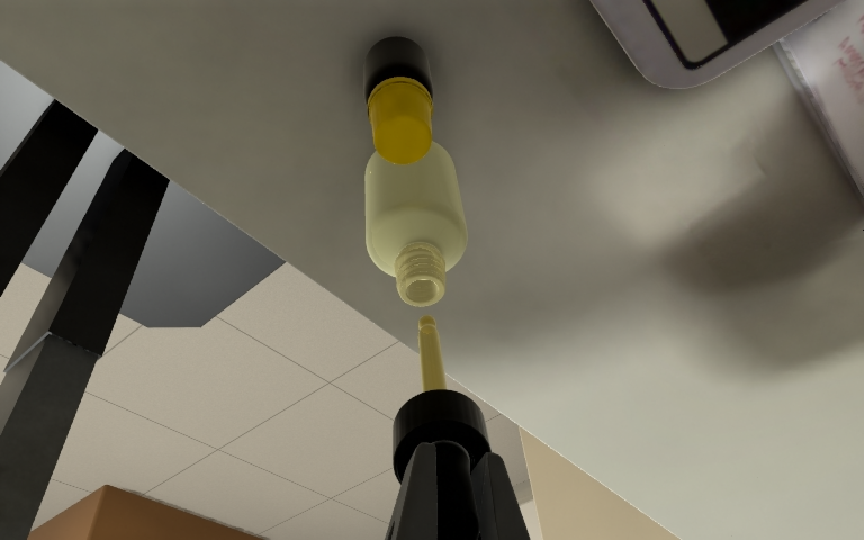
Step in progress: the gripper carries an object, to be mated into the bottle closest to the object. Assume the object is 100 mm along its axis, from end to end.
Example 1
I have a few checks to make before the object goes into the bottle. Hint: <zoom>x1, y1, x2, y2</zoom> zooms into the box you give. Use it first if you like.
<zoom>350, 230, 530, 410</zoom>
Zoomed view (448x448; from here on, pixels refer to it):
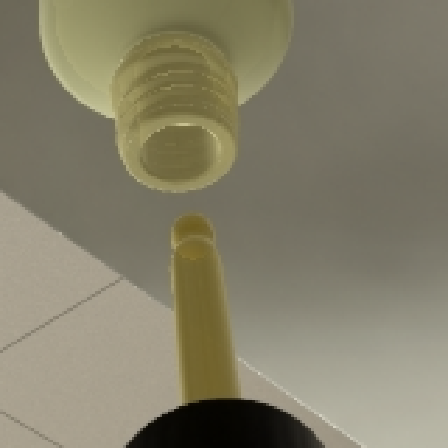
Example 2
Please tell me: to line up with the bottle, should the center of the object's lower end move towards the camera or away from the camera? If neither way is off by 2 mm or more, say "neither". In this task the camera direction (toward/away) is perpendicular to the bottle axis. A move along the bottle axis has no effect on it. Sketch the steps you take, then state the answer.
Leading end at [191, 226], bottle at [180, 154]
Gap along the axis ≈ 13.8 mm
Pushed straight in, it lands at [184, 155]
Its miss has a component of 1.2 px away from the camera
Scale that way ≈ 4.83 px/mm
Offset = 1.2 / 4.83 = 0.2 mm
Answer: neither
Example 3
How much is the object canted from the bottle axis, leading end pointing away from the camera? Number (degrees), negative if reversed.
22
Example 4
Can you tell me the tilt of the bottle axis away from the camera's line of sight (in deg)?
46 deg
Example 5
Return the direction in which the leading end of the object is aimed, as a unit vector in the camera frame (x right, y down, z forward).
[-0.06, -0.36, 0.93]
